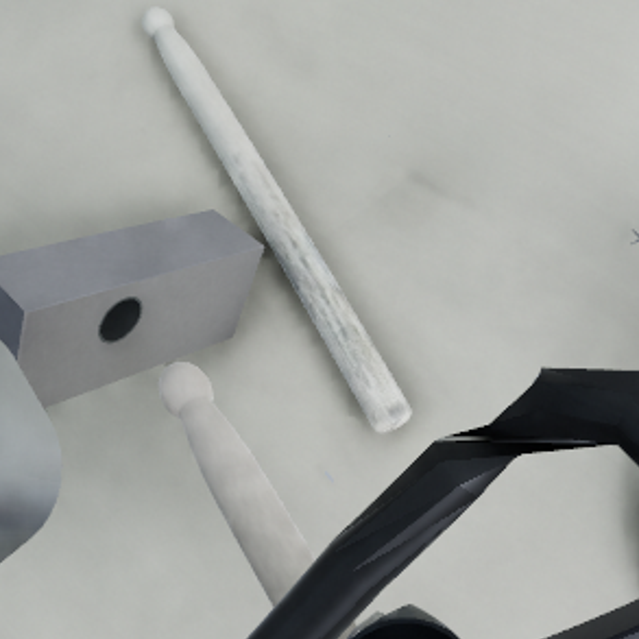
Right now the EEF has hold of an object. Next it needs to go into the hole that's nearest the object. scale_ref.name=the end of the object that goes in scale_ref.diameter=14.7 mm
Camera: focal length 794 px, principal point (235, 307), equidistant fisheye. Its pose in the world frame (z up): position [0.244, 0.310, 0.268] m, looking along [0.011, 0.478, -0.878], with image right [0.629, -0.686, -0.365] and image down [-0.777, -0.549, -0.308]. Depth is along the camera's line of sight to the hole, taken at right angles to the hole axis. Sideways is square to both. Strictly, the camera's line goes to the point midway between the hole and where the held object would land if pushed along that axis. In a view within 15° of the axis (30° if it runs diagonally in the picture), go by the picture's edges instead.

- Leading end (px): (173, 368)
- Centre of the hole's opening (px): (120, 320)
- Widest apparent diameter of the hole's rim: 51 px
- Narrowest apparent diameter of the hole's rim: 28 px
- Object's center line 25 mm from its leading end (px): (206, 429)
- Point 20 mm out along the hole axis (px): (162, 358)
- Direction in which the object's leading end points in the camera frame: [-0.42, -0.61, 0.67]
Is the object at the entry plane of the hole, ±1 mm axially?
No
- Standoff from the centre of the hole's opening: 25 mm
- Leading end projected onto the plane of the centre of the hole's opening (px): (121, 321)
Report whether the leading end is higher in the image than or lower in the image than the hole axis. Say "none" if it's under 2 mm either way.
none
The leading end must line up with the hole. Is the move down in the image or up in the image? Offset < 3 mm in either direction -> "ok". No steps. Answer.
ok
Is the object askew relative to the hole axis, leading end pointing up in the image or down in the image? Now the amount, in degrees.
Up, 14 degrees
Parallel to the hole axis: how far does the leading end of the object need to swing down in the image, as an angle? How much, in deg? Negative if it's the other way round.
14
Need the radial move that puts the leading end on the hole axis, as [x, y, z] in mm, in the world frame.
[0.2, 0.0, 0.5]
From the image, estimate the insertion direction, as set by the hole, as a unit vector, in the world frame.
[0.00, 1.00, 0.00]
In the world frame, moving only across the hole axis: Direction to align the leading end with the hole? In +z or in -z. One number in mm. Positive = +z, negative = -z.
0
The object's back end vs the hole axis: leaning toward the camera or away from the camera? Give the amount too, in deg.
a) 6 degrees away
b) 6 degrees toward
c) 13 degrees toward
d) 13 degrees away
c
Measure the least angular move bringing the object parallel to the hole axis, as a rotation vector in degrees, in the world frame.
[15, 0, 13]
